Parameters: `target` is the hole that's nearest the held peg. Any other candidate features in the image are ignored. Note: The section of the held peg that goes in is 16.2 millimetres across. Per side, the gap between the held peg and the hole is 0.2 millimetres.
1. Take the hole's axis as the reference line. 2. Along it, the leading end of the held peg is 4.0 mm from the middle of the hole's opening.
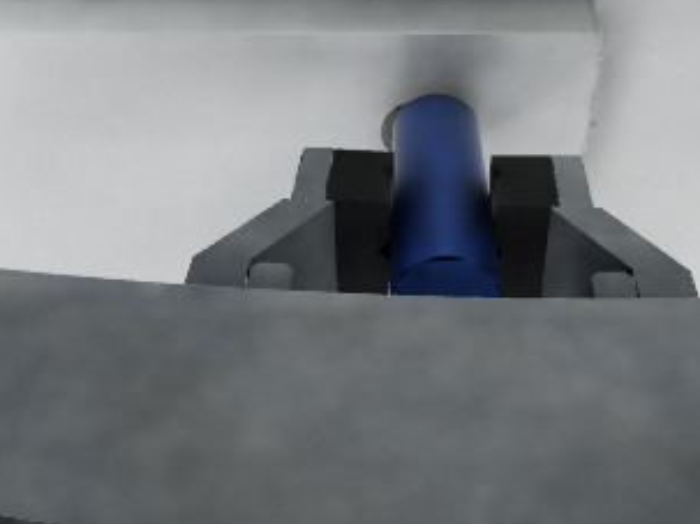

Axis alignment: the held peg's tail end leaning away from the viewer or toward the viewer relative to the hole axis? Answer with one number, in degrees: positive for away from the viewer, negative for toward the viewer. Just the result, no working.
-12.9

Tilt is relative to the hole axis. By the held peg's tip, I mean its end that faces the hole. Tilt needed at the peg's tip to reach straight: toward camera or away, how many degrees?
Toward, 12.9°

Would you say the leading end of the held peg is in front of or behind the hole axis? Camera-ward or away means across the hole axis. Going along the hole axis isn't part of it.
In front

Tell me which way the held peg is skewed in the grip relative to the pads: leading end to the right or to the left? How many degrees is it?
2.0° left
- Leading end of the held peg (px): (436, 130)
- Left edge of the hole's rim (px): (381, 135)
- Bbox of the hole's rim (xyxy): [381, 99, 468, 163]
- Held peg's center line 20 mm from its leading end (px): (439, 189)
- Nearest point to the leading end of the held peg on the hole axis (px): (426, 146)
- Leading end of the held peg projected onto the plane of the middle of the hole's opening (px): (435, 116)
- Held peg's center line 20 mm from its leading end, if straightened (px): (441, 209)
